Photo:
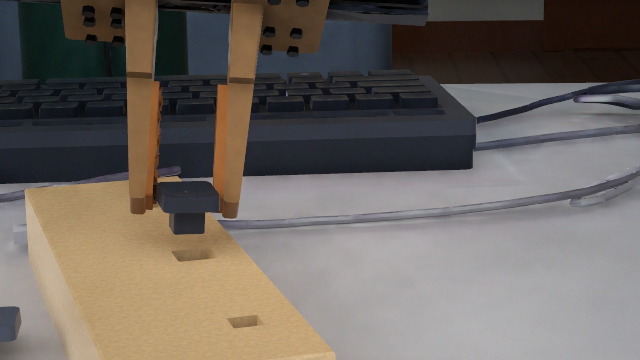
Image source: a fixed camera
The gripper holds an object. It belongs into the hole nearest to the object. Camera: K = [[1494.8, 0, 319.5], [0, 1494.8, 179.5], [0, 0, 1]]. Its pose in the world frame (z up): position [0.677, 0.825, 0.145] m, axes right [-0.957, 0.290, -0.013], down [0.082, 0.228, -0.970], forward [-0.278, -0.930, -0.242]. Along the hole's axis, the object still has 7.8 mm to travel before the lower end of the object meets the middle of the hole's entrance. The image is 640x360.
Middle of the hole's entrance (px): (194, 254)
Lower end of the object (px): (186, 229)
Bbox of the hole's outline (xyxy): [170, 247, 217, 262]
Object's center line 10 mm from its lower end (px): (187, 194)
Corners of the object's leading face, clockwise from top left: (168, 225), (198, 224), (205, 233), (174, 234)
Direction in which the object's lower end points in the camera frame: [-0.05, 0.96, 0.27]
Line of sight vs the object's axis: 72.3°
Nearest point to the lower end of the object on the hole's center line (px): (193, 227)
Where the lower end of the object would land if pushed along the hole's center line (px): (187, 256)

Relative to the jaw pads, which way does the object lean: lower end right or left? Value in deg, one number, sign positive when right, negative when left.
1.0

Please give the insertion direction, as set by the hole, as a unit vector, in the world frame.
[0.00, 0.00, -1.00]

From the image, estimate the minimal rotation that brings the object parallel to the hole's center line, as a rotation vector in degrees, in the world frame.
[3, 3, 0]

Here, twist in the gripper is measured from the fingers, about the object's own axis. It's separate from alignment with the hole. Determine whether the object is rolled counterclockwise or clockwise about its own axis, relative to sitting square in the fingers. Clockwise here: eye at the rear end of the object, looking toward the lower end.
Counterclockwise

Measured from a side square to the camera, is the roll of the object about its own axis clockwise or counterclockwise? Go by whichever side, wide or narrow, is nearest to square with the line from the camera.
Counterclockwise

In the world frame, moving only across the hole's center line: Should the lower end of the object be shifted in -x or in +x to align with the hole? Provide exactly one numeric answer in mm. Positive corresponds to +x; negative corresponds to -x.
-2.1
